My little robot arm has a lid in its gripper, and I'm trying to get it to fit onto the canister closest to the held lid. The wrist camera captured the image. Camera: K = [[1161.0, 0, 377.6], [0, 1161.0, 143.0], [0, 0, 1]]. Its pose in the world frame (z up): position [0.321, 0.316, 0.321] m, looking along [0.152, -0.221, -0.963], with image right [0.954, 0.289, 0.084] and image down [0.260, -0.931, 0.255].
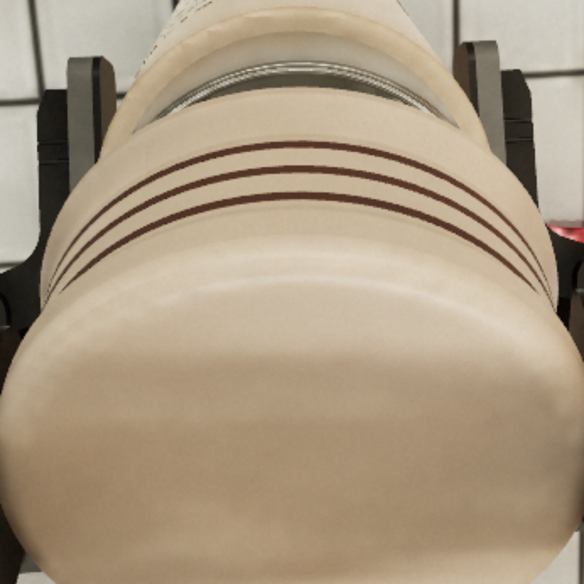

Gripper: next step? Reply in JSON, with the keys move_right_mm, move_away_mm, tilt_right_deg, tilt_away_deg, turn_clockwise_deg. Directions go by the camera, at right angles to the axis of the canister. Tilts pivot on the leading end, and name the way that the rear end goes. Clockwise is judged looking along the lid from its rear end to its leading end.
{"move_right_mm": 0.2, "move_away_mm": -0.5, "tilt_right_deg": 3, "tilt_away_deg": -19, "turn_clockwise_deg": 0}

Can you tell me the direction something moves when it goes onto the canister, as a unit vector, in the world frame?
[0.00, 0.00, -1.00]

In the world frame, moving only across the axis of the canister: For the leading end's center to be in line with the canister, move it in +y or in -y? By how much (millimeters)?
+y, 0.5 mm

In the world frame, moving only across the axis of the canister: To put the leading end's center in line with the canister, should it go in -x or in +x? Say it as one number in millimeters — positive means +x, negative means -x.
0.0

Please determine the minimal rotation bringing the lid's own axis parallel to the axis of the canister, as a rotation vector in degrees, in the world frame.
[-19, -4, 0]

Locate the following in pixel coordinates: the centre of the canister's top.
(301, 262)

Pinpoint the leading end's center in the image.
(302, 303)

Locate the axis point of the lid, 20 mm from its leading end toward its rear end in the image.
(301, 421)

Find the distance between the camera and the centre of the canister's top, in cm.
16.2 cm

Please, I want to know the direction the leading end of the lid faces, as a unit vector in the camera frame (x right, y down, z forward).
[-0.05, -0.55, 0.83]

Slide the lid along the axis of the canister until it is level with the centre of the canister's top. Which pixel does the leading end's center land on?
(300, 266)

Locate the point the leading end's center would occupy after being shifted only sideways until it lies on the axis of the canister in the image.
(303, 299)

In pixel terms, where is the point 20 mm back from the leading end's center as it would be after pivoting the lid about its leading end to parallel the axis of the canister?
(306, 373)
